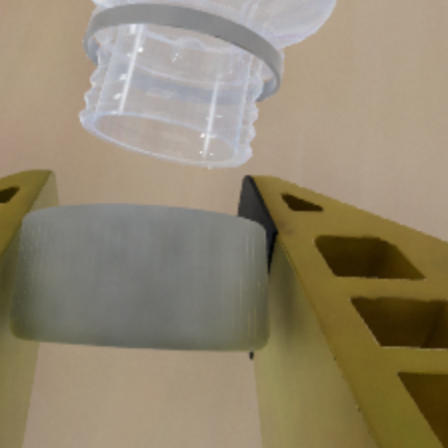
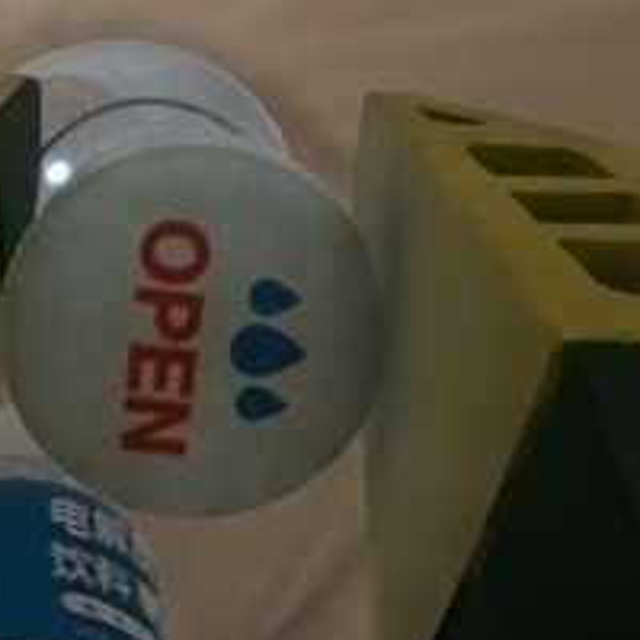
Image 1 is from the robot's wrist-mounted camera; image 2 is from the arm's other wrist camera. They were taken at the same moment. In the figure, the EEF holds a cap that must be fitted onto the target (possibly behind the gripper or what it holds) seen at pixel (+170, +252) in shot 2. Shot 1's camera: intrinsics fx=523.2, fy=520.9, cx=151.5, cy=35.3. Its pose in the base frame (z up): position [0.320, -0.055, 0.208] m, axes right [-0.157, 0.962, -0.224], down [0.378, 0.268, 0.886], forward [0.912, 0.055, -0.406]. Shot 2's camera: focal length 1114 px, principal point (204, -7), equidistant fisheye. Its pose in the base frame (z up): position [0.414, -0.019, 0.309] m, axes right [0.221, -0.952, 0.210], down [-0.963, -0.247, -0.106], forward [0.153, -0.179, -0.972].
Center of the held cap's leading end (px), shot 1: (144, 227)
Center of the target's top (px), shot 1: (162, 143)
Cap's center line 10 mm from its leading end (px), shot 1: (140, 304)
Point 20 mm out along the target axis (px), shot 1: (133, 273)
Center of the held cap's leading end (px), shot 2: (192, 305)
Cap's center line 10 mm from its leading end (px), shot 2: (193, 331)
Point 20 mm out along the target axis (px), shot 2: (210, 278)
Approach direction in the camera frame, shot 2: [-0.21, 0.11, 0.97]
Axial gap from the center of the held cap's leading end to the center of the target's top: 13.7 mm
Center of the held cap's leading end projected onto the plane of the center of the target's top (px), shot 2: (167, 284)
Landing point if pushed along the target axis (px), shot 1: (164, 138)

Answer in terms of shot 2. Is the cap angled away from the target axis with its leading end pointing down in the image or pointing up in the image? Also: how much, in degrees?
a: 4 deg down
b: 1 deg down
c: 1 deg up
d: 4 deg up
d

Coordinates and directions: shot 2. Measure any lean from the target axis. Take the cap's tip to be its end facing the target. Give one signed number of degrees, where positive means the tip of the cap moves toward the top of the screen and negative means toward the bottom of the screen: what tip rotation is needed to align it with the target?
-4

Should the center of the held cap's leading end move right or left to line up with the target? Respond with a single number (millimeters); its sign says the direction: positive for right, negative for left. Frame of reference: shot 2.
0.4

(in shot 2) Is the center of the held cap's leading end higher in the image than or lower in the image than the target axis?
Lower

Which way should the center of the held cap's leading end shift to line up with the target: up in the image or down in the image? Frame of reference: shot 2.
Up

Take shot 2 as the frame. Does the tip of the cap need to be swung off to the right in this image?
No.
